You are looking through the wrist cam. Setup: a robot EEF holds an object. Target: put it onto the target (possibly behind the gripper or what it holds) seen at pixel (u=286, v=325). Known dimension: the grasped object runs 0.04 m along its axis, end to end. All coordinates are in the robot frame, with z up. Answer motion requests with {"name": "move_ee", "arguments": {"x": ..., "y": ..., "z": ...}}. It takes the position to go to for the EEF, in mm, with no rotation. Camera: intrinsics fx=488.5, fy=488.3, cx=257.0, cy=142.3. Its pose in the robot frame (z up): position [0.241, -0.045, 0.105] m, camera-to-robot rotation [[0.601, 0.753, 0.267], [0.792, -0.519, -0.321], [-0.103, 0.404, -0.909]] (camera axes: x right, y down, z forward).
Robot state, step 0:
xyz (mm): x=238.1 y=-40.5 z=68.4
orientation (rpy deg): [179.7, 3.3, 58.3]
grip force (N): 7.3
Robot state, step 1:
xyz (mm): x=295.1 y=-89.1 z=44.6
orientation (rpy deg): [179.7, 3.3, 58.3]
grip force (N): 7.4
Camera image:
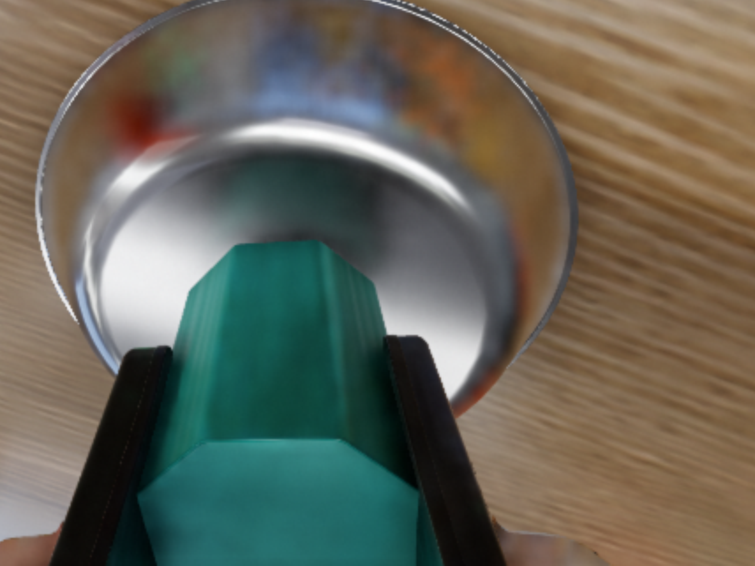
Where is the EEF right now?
x=295.1 y=-89.1 z=44.6
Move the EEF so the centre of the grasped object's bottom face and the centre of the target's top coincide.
{"name": "move_ee", "arguments": {"x": 299.6, "y": -91.5, "z": 41.6}}
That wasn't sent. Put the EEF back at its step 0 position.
{"name": "move_ee", "arguments": {"x": 238.1, "y": -40.5, "z": 68.4}}
